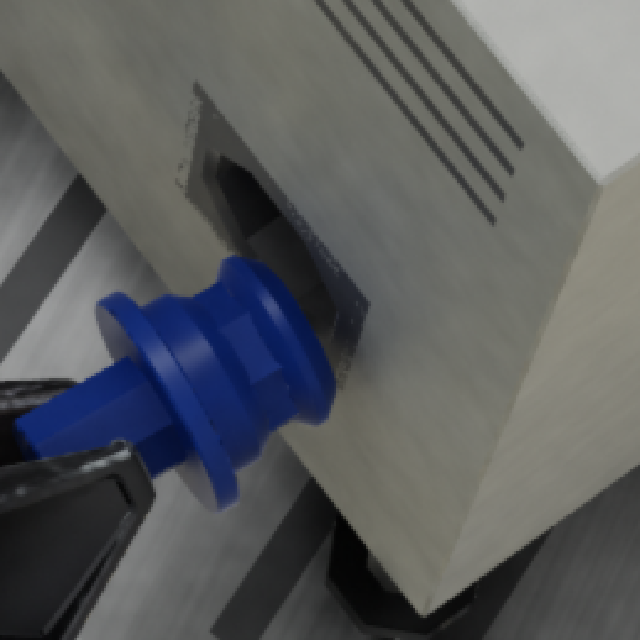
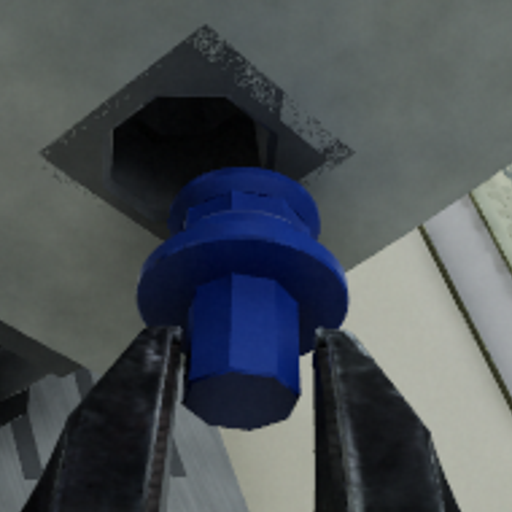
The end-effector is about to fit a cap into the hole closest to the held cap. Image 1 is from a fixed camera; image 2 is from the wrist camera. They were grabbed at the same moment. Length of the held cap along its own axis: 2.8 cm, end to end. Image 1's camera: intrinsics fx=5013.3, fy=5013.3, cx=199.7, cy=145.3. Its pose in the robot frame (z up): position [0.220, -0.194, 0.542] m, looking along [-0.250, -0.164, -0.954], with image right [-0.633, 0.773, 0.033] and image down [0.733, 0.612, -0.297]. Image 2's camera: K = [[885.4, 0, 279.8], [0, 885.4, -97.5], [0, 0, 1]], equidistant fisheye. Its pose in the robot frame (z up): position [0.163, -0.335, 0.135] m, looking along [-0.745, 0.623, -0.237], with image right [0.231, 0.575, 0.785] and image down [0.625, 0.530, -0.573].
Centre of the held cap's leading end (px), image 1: (296, 327)
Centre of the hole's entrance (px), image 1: (270, 243)
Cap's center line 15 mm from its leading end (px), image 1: (160, 406)
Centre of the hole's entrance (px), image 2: (188, 161)
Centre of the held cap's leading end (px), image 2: (244, 210)
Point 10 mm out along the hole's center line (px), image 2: (192, 221)
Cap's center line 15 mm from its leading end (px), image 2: (242, 305)
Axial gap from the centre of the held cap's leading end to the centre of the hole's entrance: 3.3 mm
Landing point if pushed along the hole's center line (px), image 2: (241, 191)
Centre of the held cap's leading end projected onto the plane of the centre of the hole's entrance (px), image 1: (325, 308)
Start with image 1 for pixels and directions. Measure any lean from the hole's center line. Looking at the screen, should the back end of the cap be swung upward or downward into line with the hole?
downward
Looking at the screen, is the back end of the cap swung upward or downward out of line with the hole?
upward
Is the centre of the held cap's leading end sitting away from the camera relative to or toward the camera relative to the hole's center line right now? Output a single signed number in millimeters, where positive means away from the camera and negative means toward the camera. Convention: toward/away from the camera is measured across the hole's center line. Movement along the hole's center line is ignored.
-3.0
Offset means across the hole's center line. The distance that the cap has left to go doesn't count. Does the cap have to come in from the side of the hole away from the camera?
No
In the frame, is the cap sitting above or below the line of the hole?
Below
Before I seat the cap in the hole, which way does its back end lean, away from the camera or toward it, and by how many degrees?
Away from the camera, by 5 degrees.
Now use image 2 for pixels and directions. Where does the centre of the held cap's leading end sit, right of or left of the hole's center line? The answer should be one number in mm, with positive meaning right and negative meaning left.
6.1
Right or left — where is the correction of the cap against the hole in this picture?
Left
